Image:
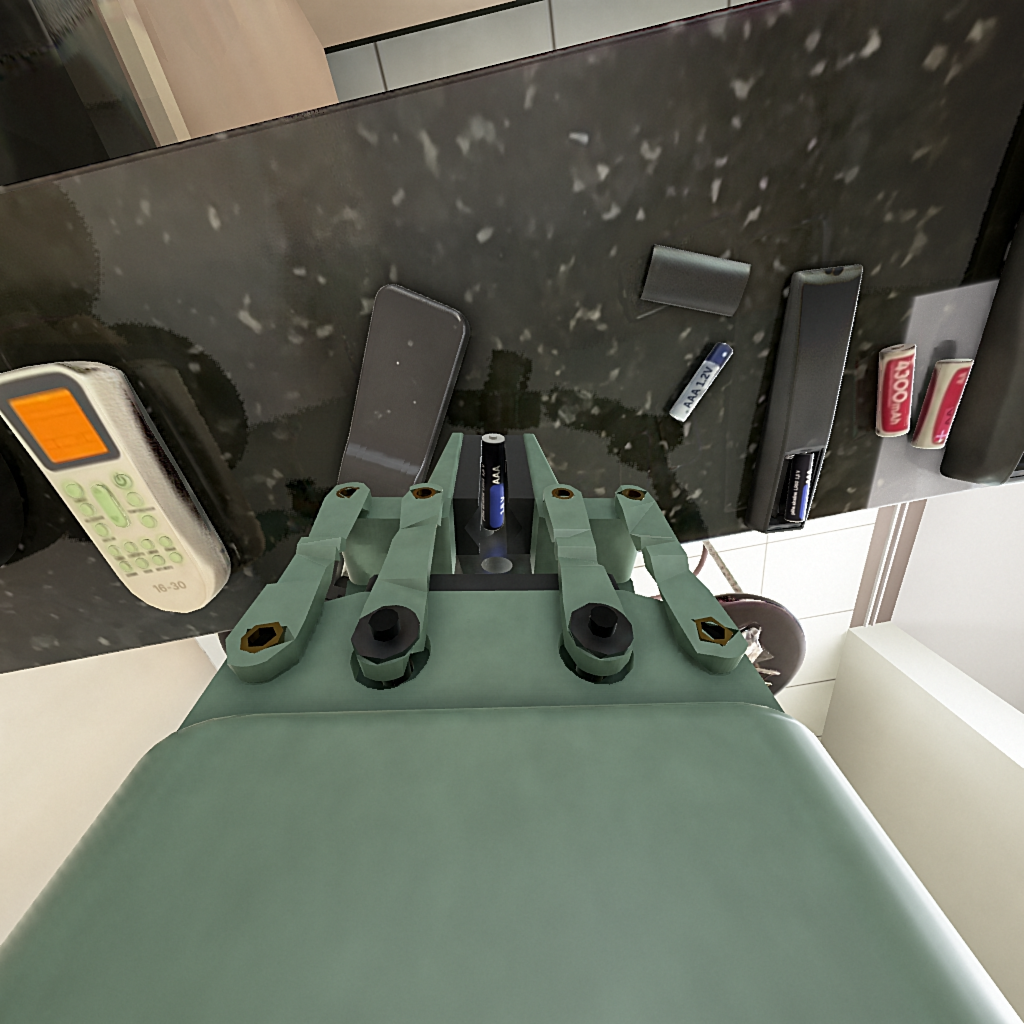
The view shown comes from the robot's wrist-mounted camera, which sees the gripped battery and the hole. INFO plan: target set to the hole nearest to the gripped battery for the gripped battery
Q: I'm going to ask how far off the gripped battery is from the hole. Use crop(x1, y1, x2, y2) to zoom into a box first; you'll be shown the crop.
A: crop(450, 460, 570, 580)
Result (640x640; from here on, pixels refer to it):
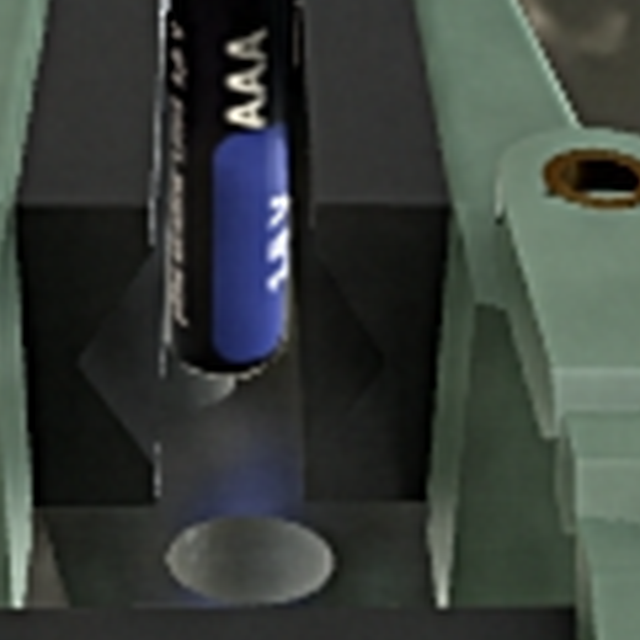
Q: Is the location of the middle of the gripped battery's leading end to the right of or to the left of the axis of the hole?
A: right
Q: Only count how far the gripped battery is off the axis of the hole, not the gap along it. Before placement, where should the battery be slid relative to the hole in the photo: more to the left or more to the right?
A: It should be slid more to the left.
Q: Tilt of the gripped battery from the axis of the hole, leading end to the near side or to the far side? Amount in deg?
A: far side, 9.7°
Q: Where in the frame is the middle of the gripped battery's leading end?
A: (226, 348)
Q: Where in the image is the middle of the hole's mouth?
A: (165, 378)
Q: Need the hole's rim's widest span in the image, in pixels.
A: 140 px
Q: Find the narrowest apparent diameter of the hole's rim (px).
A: 64 px
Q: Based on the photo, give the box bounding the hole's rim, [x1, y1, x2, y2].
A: [94, 347, 234, 411]
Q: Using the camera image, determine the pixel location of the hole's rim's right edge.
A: (235, 379)
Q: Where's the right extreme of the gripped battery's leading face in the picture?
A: (285, 348)
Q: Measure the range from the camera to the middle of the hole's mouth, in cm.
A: 17.3 cm
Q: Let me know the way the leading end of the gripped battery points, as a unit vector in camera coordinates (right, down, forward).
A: [-0.04, 0.83, 0.56]
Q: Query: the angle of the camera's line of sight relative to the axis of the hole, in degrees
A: 62.9°
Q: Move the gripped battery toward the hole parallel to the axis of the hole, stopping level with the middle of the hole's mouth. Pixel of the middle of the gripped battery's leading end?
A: (225, 379)
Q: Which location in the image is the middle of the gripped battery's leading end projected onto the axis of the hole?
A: (165, 347)
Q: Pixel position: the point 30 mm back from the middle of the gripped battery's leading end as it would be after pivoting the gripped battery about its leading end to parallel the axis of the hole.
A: (237, 17)
